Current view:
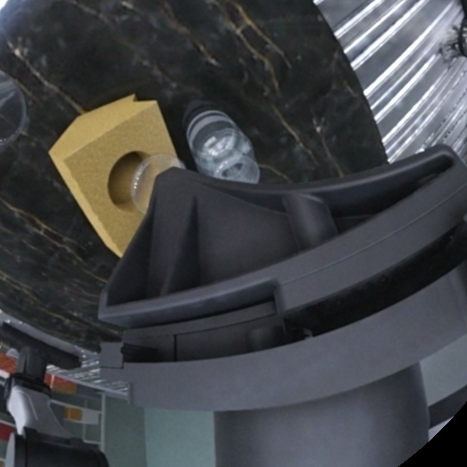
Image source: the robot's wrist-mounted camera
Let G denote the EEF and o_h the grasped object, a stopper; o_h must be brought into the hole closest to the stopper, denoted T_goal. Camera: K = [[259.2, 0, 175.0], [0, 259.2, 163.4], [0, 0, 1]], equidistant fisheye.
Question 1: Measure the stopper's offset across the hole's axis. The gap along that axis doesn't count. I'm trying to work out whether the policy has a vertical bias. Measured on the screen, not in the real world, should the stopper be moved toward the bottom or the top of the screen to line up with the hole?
Bottom
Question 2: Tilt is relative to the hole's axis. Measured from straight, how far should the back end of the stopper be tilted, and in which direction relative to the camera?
6.4°, away from the camera
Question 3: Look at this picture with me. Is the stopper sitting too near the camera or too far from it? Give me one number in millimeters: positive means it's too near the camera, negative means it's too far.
-1.8 mm
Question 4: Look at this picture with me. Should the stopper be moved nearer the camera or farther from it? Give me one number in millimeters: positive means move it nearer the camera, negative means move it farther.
+1.8 mm
